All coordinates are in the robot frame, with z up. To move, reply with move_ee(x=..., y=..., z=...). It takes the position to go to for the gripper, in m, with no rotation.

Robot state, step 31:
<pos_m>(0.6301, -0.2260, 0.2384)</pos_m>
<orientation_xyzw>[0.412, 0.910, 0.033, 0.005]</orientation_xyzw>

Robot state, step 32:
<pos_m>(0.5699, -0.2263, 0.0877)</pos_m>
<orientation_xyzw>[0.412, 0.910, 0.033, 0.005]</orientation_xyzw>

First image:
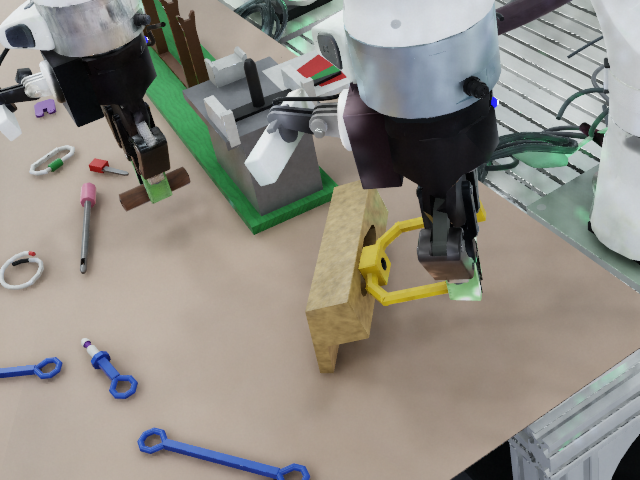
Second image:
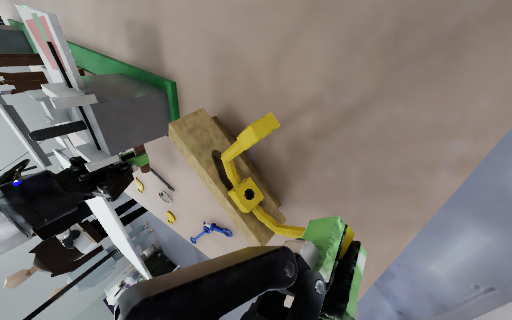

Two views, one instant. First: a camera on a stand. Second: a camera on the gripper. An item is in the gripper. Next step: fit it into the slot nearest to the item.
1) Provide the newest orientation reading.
[0.412, 0.910, 0.033, 0.005]
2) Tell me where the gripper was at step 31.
(0.6301, -0.2260, 0.2384)
